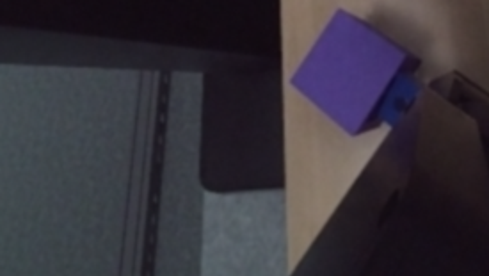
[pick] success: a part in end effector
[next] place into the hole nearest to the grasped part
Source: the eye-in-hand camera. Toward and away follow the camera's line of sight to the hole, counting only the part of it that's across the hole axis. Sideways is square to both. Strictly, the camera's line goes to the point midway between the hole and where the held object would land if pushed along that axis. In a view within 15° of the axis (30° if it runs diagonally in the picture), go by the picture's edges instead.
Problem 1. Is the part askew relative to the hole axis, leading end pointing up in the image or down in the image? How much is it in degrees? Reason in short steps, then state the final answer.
Leading end at [394, 92]
10 mm back along its center line: [407, 104]
If it were straight, that would be at [409, 104]
The difference has a component of 1.3 px down in the image
At about 1.99 px/mm, that's 1.3 / 1.99 = 0.7 mm
Its tail end leans asin(0.7 / 10) = 4° that way, so its leading end points up in the image
=> 4° up
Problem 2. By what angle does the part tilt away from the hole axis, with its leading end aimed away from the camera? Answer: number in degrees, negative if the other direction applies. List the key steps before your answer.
If it were straight, the part would be seen about 77° from end-on
It's seen about 63° from end-on
Its tail end leans 77 - 63 = 14° towards the camera, so its leading end points away from the camera
=> 14
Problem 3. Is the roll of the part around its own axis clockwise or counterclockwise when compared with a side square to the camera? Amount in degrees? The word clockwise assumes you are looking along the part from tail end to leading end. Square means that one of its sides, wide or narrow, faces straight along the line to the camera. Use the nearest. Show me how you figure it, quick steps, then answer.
Across its leading end, its midline runs from [383, 113] to [405, 71]
Square to the camera, that would run from [378, 112] to [410, 73]
So it's rolled about 26° counterclockwise
=> 26° counterclockwise
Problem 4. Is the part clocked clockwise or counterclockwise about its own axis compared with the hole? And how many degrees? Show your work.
Across its leading end, its midline runs from [383, 113] to [405, 71]
Matched to the hole, that would run from [380, 113] to [408, 72]
So it's rolled about 14° counterclockwise
=> 14° counterclockwise
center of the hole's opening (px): [387, 96]
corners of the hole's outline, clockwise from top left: [399, 71], [407, 72], [376, 119], [365, 122]
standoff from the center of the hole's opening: 2.0 mm
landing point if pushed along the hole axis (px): [391, 90]
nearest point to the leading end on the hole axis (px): [390, 98]
